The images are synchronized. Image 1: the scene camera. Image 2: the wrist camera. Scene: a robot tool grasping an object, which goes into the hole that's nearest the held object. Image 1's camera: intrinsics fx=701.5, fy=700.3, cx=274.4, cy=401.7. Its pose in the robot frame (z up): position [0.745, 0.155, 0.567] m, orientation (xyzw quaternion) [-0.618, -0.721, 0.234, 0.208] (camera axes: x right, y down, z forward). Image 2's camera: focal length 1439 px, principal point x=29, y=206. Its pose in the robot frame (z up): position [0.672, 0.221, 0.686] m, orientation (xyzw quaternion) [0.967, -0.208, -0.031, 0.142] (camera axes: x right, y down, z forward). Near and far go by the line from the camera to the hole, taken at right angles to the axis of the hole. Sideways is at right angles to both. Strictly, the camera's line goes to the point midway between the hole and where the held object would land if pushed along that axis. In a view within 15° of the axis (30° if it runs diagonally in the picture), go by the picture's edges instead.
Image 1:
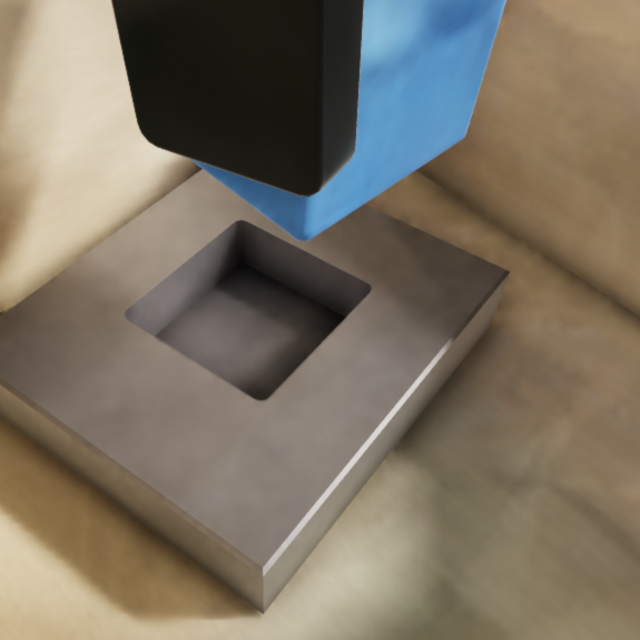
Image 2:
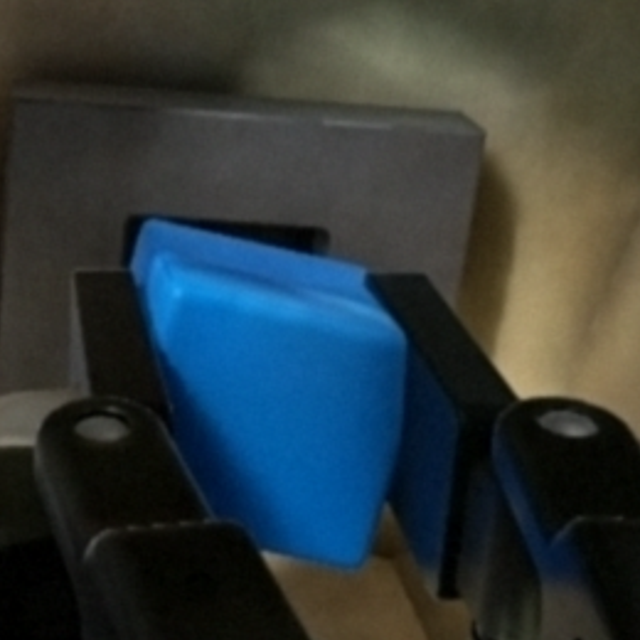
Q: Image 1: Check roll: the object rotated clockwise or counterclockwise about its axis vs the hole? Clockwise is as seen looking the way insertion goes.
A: clockwise
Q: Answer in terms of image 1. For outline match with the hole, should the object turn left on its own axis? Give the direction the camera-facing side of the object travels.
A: no
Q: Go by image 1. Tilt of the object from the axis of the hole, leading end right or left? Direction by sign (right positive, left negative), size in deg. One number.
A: -1.4
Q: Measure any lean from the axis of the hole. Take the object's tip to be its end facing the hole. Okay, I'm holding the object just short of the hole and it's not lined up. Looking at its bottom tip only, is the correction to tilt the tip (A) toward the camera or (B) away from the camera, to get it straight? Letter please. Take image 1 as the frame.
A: A
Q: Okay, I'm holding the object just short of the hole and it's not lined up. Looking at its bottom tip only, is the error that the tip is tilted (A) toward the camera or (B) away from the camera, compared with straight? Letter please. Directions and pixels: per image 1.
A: B
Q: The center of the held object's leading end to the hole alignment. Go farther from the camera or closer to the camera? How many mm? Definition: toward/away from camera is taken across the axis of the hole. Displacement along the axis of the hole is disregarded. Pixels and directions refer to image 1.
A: farther, 2 mm
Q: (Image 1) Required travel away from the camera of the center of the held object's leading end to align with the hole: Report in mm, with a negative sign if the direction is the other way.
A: +2
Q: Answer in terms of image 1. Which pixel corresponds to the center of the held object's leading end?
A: x=307, y=136
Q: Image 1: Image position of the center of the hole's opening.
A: x=250, y=300
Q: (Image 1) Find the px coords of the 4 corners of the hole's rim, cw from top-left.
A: x=119, y=315, x=239, y=217, x=375, y=287, x=262, y=404
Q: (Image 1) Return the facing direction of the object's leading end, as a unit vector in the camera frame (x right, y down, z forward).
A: [-0.03, 0.55, 0.83]
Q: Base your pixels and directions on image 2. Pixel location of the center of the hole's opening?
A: x=217, y=312
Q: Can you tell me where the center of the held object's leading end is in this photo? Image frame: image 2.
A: x=227, y=343
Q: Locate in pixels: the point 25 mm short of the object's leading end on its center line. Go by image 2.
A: x=264, y=420
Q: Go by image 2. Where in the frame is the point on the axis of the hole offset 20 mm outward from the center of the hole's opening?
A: x=236, y=365
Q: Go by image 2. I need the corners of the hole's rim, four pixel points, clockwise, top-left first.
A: x=125, y=213, x=331, y=227, x=306, y=407, x=107, y=393
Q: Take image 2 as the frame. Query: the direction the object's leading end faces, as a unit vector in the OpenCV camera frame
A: [-0.03, -0.24, 0.97]
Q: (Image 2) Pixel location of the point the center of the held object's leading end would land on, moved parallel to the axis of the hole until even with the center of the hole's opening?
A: x=199, y=264
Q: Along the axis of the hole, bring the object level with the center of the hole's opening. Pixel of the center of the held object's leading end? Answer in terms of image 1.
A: x=298, y=308
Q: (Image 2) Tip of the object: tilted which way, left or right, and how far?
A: 2.5° to the left
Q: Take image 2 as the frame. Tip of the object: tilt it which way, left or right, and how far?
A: 2.5° to the right
